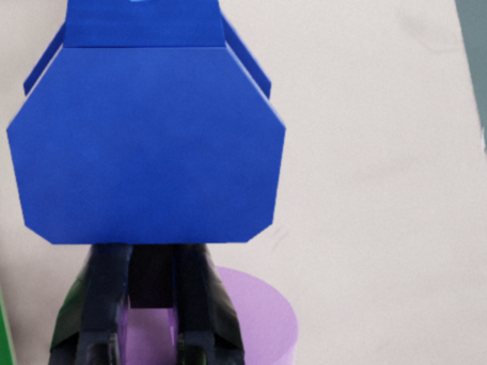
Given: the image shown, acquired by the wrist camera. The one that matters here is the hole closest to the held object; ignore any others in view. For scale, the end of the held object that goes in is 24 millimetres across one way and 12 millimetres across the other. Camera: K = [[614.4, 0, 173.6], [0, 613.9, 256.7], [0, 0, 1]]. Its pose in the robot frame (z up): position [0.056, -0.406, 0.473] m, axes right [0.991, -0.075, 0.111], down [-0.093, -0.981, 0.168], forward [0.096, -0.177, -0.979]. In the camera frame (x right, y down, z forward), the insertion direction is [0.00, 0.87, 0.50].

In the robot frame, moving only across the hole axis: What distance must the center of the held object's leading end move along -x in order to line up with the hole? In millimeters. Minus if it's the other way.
-12.4
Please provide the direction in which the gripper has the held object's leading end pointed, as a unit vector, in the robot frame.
[-0.01, -0.86, -0.52]
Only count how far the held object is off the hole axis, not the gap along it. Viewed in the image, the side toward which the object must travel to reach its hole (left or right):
Right
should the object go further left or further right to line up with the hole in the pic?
further right
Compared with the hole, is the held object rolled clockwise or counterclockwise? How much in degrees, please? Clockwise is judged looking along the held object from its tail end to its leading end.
5° clockwise
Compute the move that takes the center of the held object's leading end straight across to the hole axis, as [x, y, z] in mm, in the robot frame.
[12.4, -1.0, 1.5]
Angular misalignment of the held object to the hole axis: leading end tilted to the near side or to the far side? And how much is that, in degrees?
11° to the far side
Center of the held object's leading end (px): [151, 279]
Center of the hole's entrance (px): [194, 315]
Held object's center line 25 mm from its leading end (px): [150, 210]
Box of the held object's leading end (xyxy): [129, 252, 173, 309]
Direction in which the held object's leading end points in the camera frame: [-0.01, 0.75, 0.66]
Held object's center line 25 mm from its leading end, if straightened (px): [150, 200]
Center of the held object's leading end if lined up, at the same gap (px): [194, 279]
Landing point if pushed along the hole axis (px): [152, 315]
